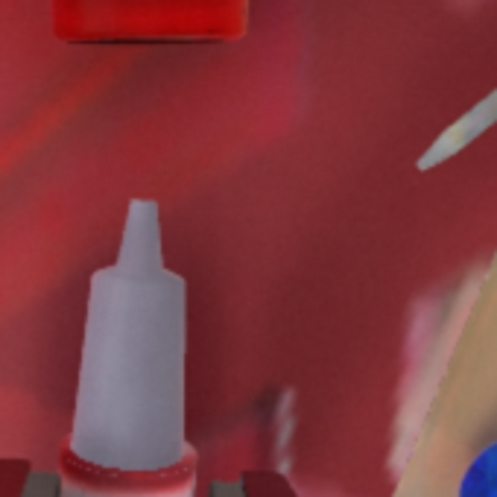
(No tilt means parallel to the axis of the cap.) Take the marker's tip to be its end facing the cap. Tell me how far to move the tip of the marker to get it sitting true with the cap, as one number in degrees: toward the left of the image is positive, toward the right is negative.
4°
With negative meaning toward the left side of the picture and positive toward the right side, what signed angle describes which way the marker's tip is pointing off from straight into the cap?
+4°
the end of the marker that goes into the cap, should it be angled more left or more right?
left
